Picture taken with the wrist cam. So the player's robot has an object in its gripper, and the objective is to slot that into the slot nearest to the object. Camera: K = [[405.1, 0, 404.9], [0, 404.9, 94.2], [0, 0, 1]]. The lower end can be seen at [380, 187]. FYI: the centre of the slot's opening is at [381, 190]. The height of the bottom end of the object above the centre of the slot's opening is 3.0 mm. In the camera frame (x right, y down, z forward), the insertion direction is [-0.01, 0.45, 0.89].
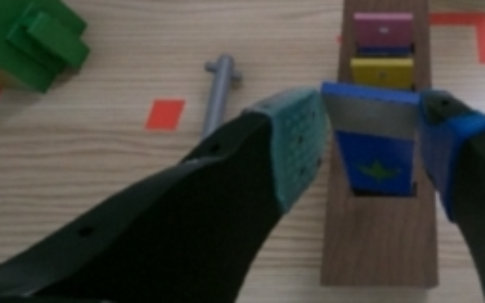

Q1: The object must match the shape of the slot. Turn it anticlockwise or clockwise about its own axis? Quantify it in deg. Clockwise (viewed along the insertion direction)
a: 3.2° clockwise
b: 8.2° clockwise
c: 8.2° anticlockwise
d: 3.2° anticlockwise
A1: c
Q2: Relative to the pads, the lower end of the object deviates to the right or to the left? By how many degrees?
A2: left, 1.0°
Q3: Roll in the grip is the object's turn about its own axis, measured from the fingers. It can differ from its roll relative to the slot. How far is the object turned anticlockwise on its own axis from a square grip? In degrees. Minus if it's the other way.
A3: -8.2
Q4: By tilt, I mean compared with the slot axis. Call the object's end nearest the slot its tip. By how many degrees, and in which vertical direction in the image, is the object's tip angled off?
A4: 4.6° down
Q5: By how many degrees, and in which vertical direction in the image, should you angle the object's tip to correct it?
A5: 4.6° up
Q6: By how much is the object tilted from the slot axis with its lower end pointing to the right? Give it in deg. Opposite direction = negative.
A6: -0.1
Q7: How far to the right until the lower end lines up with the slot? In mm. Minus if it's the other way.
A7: 0
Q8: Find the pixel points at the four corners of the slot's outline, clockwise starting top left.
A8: [348, 182], [415, 182], [415, 197], [347, 197]
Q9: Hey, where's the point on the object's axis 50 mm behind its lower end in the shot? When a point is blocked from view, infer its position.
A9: [374, 135]
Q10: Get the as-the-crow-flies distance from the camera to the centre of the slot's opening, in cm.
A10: 17.7 cm
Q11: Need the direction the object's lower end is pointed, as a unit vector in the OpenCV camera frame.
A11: [-0.01, 0.52, 0.85]
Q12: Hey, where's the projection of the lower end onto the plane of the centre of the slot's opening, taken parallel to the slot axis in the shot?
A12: [381, 189]
